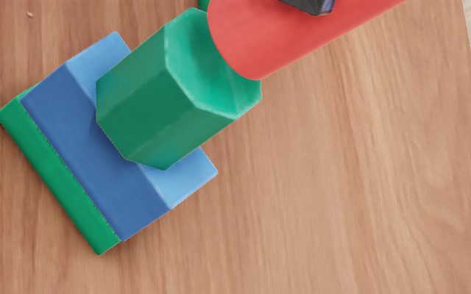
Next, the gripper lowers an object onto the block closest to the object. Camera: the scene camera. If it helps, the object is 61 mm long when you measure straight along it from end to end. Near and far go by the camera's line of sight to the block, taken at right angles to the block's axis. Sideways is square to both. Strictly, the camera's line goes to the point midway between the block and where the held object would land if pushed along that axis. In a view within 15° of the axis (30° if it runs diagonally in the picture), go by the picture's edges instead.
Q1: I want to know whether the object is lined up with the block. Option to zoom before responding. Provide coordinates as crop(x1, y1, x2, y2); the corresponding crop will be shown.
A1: crop(130, 0, 380, 250)
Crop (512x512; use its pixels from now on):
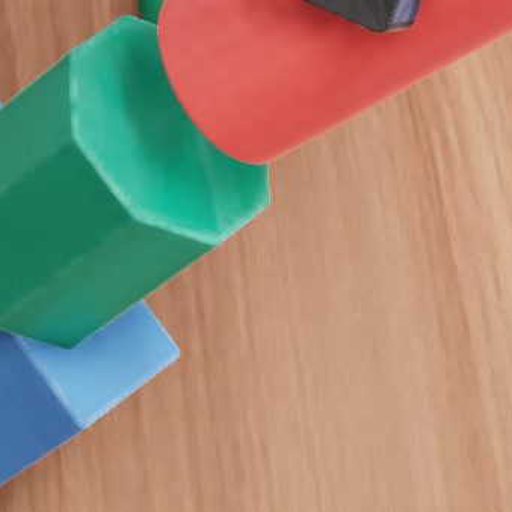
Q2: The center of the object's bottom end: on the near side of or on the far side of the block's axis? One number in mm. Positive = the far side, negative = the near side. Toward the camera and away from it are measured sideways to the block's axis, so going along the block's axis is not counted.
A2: -0.4
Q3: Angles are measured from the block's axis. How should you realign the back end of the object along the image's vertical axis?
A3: Tilt it up
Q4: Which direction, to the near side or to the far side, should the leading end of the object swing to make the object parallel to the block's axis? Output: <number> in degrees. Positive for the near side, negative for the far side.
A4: -9
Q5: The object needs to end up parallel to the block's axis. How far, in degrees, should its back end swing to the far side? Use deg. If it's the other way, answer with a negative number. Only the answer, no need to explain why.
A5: -9
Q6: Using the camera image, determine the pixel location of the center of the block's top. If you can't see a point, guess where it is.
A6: x=173, y=126
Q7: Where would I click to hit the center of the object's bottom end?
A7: x=221, y=76
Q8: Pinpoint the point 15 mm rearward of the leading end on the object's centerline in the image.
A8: x=297, y=33
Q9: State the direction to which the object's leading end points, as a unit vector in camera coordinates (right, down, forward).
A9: [-0.75, 0.39, 0.54]
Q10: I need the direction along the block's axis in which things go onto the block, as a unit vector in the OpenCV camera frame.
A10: [-0.60, 0.43, 0.68]
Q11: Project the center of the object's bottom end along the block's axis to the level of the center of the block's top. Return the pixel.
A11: x=165, y=119
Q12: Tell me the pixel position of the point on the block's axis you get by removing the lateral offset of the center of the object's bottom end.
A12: x=229, y=83
